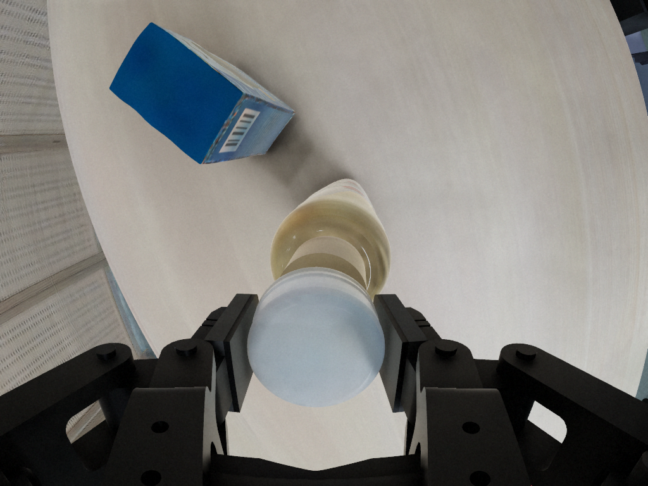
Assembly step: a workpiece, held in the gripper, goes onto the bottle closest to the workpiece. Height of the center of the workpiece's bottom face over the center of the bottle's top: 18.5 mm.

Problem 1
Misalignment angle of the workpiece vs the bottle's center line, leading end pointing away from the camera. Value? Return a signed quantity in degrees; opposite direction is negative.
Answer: 6.0
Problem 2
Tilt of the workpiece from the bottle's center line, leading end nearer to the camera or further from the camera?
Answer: Further
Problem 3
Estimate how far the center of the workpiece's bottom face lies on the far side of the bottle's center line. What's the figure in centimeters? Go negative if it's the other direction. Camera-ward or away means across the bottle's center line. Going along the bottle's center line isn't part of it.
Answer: 0.22
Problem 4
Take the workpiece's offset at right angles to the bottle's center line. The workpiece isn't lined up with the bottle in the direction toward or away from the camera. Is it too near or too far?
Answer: Too far
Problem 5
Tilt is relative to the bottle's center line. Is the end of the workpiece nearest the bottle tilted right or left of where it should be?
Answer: left
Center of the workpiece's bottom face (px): (315, 325)
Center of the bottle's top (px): (321, 296)
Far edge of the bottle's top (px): (312, 334)
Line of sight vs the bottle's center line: 25.6°
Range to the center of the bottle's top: 12.3 cm
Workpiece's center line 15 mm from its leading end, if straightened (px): (309, 350)
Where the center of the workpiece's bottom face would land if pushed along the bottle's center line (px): (321, 301)
